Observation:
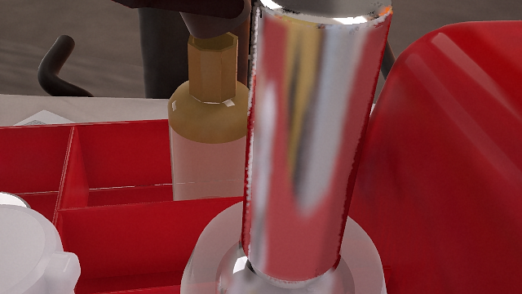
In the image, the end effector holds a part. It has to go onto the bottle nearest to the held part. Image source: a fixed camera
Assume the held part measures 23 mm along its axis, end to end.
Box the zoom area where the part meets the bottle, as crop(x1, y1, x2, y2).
crop(160, 0, 280, 120)
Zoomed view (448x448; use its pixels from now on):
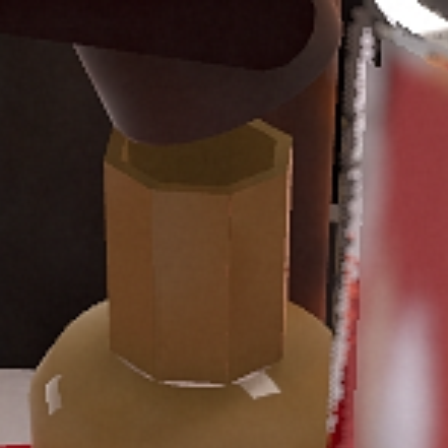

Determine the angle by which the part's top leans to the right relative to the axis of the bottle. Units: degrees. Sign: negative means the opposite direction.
-24

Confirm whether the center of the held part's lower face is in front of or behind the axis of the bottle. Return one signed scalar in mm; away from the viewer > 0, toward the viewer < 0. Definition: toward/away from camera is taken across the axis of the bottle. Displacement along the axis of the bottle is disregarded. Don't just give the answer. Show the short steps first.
Leading end at (230, 79), bottle at (198, 148)
Gap along the axis ≈ 6.7 mm
Pushed straight on, it lands at (229, 148)
Its miss has a component of 1.3 px away from the viewer
Scale that way ≈ 5.16 px/mm
Offset = 1.3 / 5.16 = 0.3 mm
Answer: 0.3
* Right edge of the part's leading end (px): (347, 34)
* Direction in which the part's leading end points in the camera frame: [0.35, 0.72, 0.60]
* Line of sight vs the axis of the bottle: 63 degrees
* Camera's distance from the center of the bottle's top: 18.4 cm
